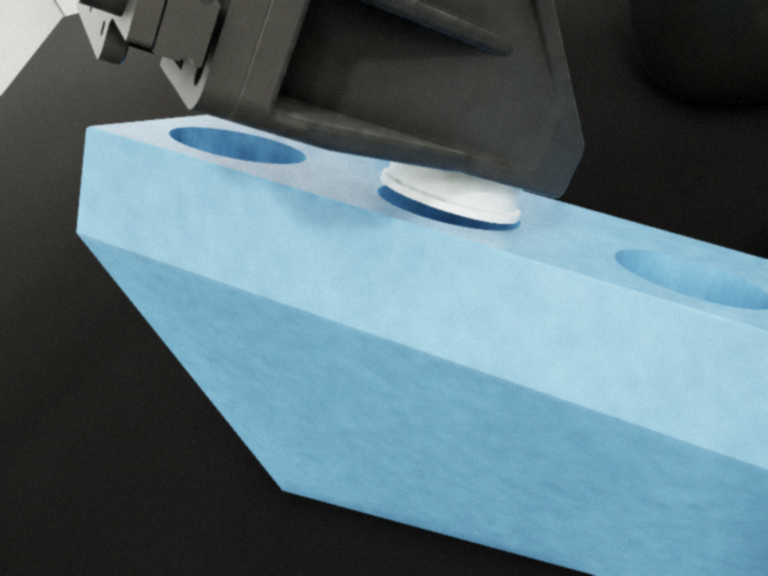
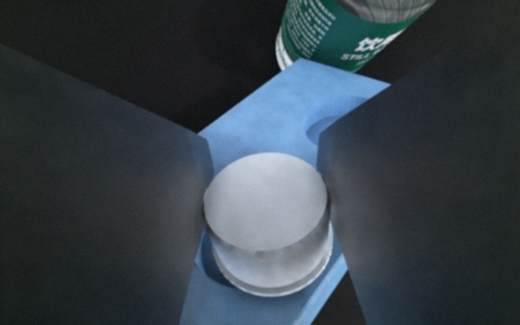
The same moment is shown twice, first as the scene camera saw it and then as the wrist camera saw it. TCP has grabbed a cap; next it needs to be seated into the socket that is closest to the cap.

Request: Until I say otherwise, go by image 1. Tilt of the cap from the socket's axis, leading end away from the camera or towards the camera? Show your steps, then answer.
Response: If it were straight, the cap would be seen about 78° from end-on
It's seen about 80° from end-on
Its back end leans 80 - 78 = 2° away from the camera, so its leading end points towards the camera
Final answer: Towards
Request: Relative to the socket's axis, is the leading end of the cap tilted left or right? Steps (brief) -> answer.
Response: Leading end at (449,198)
10 mm back along its center line: (463,154)
If it were straight, that would be at (460,154)
The difference has a component of 3.0 px right
At about 4.58 px/mm, that's 3.0 / 4.58 = 0.7 mm
Its back end leans asin(0.7 / 10) = 4° that way, so its leading end points left
Final answer: Left
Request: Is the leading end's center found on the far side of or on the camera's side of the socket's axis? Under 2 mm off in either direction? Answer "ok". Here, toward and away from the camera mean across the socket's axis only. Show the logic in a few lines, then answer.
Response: Image 1: leading end at (449,198), socket at (449,206)
Image 2: leading end at (271,234), socket at (247,227)
Let g be the gap along the axis, d the offset away from image 1's camera, and s the offset to the right in image 1
s ≈ -0.4 mm
In image 1 it looks 1.7 mm out along the axis: 0.98 g + 0.21 d = 1.7
In image 2 it looks 5.5 mm across the axis (right is positive): -0.66 d + 0.75 s = 5.5
Solving: g = 3.6 mm, d = -8.8 mm
Final answer: Camera's side
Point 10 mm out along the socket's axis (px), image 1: (459,164)
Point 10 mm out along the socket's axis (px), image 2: (241,209)
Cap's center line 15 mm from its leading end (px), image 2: (265,200)
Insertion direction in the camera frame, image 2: [0.13, 0.66, 0.74]
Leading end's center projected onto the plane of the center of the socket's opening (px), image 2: (272,240)
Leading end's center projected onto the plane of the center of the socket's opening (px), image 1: (445,213)
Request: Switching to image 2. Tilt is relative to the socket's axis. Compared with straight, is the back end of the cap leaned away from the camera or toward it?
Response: Away from the camera
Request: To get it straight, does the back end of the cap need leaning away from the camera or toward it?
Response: Toward the camera
